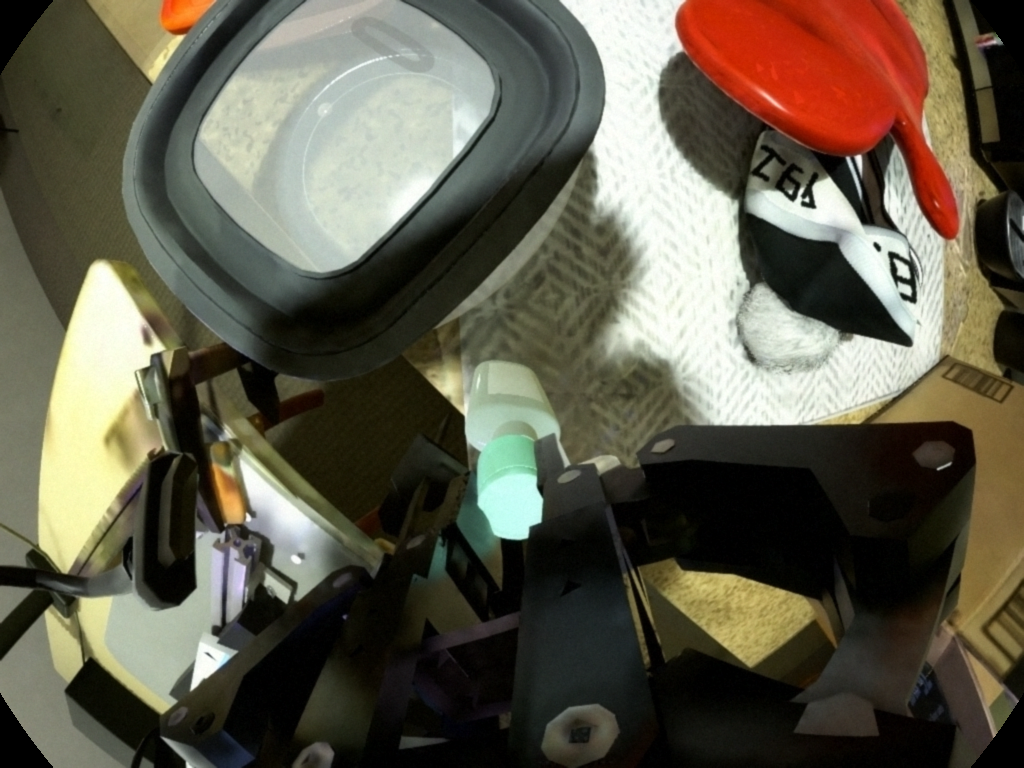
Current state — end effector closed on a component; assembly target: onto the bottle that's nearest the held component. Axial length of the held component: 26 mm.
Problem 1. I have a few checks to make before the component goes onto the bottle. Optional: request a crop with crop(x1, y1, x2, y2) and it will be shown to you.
crop(460, 400, 580, 520)
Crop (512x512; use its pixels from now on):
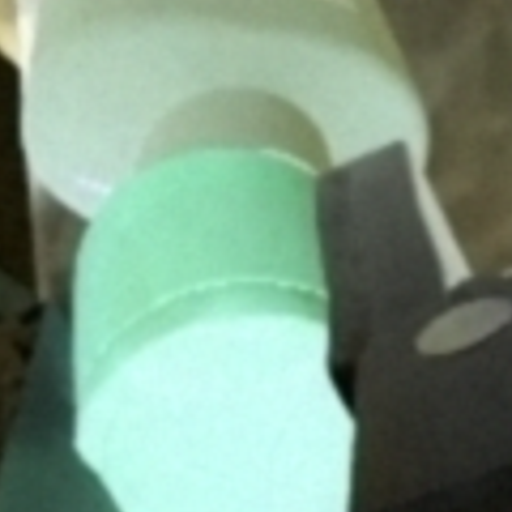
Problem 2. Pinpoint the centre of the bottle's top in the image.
(244, 244)
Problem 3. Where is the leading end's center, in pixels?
(221, 278)
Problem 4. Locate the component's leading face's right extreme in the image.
(365, 257)
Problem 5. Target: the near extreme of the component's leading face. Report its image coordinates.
(203, 147)
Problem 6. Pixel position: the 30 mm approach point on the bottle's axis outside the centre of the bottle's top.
(272, 441)
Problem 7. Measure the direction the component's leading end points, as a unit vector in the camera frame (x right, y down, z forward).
[-0.07, -0.30, 0.95]
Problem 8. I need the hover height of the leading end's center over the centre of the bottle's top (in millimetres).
9 mm
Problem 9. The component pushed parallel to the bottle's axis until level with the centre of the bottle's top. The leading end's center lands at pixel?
(215, 226)
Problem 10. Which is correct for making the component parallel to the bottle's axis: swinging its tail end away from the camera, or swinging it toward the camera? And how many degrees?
toward, 1.0°
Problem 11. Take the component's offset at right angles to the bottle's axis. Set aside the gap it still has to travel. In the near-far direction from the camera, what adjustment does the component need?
Move it farther from the camera.
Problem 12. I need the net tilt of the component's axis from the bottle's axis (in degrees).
1.3°
